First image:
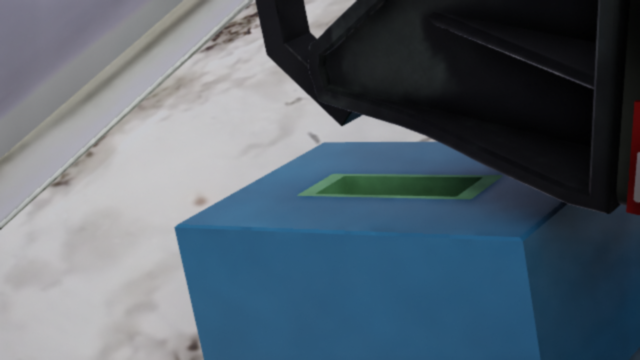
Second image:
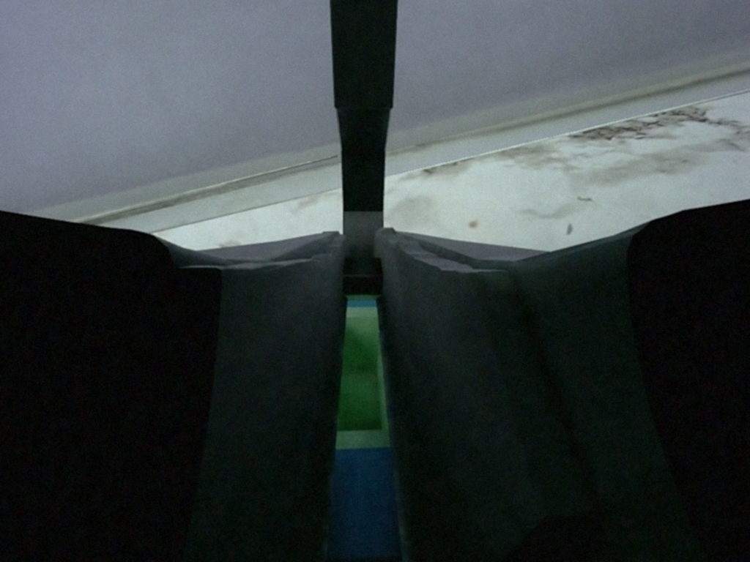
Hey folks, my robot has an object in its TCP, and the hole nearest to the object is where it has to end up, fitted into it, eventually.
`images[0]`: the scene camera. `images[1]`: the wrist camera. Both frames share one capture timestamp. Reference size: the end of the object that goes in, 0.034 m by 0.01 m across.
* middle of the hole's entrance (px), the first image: (397, 185)
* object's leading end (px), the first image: (353, 119)
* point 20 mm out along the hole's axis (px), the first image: (382, 98)
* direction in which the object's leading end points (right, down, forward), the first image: [0.19, 0.94, 0.29]
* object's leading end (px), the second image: (363, 300)
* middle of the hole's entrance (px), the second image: (361, 366)
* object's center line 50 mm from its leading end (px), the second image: (363, 90)
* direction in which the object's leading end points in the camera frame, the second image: [-0.02, 0.77, 0.64]
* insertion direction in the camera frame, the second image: [-0.04, 0.77, 0.64]
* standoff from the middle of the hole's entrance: 15.3 mm
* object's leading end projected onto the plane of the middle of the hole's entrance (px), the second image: (362, 340)
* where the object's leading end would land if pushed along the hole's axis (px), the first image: (365, 184)
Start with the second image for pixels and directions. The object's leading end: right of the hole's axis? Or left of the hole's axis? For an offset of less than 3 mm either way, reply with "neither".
neither
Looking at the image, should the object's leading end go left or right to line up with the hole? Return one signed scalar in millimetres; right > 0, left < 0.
-0.1
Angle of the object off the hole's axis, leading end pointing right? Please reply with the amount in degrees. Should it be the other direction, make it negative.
1
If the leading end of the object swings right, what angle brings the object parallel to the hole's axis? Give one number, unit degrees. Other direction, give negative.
-1
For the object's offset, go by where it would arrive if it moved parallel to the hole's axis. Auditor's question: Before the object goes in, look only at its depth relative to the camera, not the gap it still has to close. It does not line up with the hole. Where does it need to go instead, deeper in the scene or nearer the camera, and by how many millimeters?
Nearer the camera, 8.8 mm
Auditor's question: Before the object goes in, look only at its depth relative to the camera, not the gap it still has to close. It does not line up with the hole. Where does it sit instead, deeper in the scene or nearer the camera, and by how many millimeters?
Deeper in the scene, 8.8 mm
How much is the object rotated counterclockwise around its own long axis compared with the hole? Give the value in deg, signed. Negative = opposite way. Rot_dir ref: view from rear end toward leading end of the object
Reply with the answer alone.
-2
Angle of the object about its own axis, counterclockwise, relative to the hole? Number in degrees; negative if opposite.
-2
